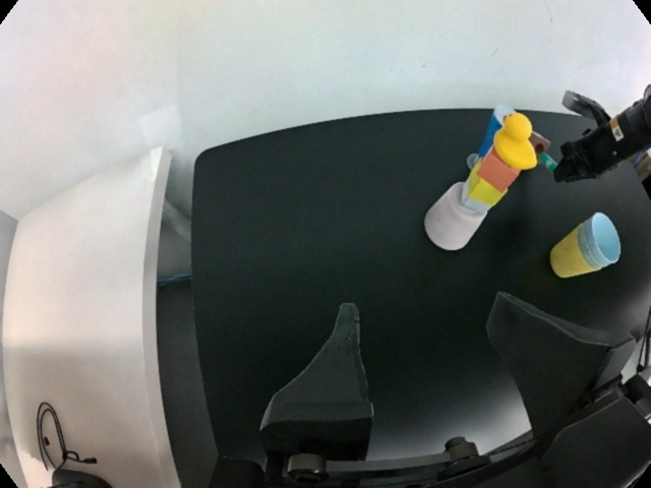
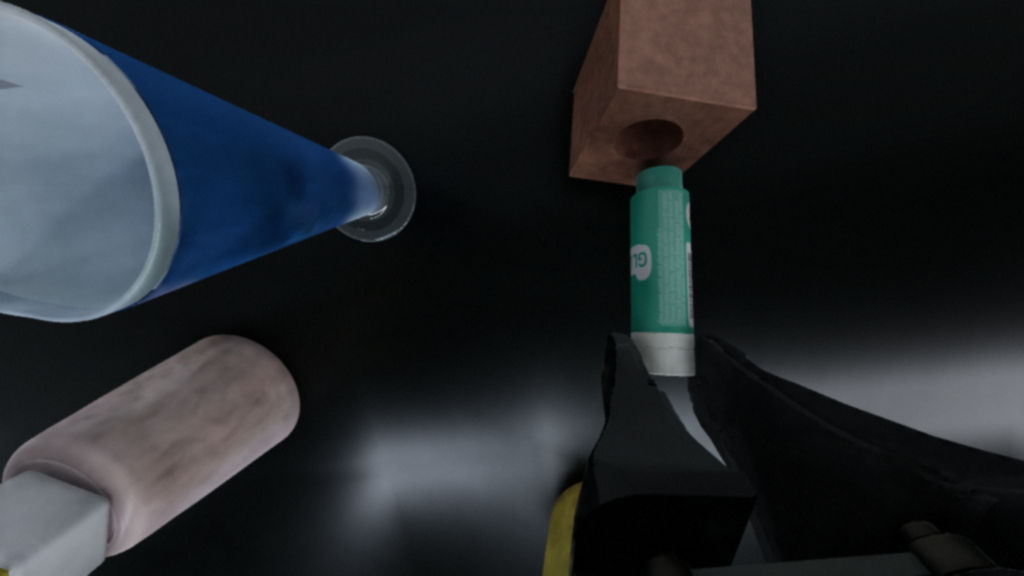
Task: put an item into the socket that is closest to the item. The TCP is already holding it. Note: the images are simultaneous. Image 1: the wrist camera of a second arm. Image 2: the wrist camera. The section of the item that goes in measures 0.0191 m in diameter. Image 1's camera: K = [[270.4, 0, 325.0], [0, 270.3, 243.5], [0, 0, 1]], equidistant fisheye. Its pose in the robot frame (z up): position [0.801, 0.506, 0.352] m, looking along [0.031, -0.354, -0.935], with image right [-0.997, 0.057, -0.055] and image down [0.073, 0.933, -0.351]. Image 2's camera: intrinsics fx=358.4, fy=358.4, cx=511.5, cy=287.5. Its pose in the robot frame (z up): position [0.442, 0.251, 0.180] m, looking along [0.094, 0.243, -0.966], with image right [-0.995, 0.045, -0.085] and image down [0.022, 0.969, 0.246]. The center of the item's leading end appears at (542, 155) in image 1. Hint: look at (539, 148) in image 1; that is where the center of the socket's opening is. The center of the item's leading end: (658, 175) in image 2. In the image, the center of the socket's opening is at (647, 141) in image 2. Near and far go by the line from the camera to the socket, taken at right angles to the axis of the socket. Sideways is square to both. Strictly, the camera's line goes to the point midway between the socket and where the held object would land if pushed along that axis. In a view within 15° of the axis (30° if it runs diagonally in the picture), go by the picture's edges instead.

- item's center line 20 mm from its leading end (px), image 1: (547, 161)
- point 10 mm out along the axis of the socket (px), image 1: (542, 150)
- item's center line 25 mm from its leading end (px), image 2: (659, 244)
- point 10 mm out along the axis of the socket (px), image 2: (646, 169)
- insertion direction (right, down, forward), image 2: [0.09, -0.98, 0.20]
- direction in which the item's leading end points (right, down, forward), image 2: [0.04, -0.99, 0.15]
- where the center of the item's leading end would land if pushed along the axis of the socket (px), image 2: (658, 162)
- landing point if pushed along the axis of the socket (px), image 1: (540, 154)
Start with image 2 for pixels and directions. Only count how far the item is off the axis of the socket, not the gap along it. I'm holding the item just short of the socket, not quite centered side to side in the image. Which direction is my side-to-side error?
Rightward.
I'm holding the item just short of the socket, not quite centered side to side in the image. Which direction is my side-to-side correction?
Leftward.
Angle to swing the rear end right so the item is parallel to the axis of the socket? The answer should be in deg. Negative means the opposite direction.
-1
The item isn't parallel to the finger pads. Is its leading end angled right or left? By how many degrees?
2° right
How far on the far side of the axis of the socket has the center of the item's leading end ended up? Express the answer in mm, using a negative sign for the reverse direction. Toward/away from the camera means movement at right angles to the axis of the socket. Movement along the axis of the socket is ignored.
13.3
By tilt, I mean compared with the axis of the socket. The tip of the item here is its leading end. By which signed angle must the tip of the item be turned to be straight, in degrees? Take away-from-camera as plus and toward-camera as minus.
+4°
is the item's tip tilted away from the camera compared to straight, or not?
no
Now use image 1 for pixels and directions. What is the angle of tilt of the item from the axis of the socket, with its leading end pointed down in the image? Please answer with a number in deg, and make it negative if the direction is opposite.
-2
